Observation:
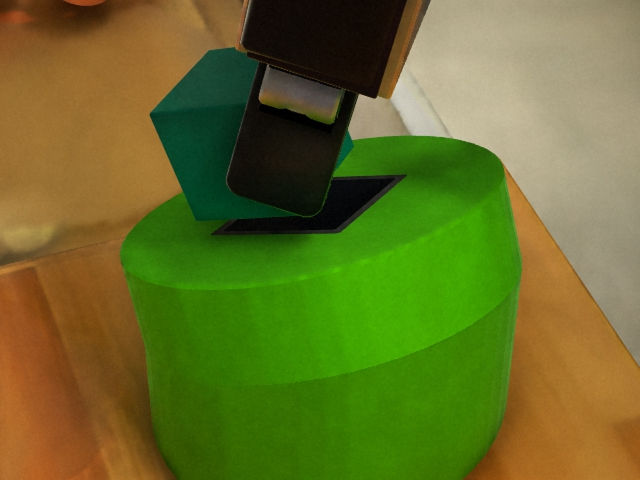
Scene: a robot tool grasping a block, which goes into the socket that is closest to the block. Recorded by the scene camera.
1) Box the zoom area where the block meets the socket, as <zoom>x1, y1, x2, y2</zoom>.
<zoom>100, 0, 450, 350</zoom>
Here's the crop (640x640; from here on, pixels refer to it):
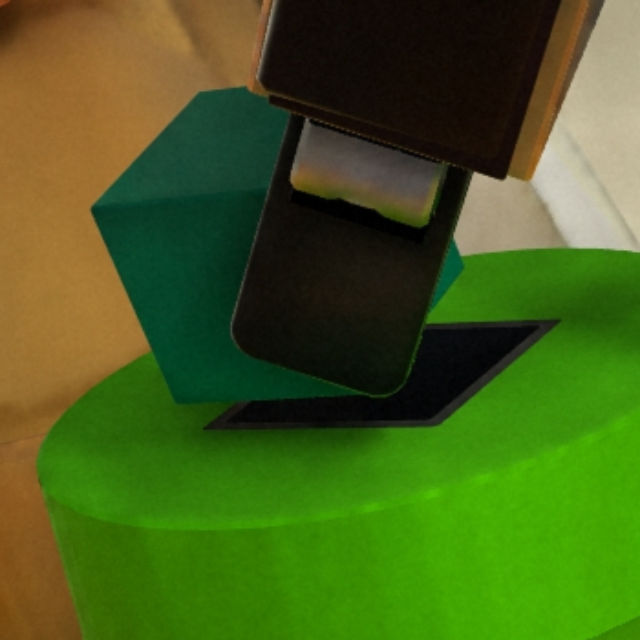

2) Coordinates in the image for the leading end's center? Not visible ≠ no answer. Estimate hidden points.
(321, 337)

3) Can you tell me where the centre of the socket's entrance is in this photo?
(383, 374)

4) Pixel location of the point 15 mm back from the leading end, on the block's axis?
(280, 235)

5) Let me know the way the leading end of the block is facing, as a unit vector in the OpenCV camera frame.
[0.33, 0.82, 0.46]

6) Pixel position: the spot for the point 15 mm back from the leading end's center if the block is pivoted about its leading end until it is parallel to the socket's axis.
(294, 225)

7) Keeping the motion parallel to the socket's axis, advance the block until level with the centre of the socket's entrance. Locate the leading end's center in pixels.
(334, 388)

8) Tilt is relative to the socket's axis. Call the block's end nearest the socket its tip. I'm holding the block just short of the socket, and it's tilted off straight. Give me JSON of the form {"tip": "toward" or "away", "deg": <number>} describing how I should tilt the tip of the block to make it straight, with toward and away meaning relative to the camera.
{"tip": "toward", "deg": 8}

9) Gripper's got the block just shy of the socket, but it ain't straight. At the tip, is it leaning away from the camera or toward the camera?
Away

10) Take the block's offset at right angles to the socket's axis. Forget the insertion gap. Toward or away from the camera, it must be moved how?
Away from the camera

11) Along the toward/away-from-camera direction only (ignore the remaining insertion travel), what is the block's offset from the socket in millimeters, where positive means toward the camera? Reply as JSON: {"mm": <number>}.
{"mm": 1.1}

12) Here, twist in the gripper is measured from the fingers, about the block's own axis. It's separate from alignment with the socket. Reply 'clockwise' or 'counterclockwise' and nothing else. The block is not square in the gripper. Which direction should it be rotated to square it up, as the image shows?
counterclockwise

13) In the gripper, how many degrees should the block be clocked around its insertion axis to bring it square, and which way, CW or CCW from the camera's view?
18° CCW

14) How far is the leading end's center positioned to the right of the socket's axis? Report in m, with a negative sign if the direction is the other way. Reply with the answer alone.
-0.0065

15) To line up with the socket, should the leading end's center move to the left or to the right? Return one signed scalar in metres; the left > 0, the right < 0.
-0.0065

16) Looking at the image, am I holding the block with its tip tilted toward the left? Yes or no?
No

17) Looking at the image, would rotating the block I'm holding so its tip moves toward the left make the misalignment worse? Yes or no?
No
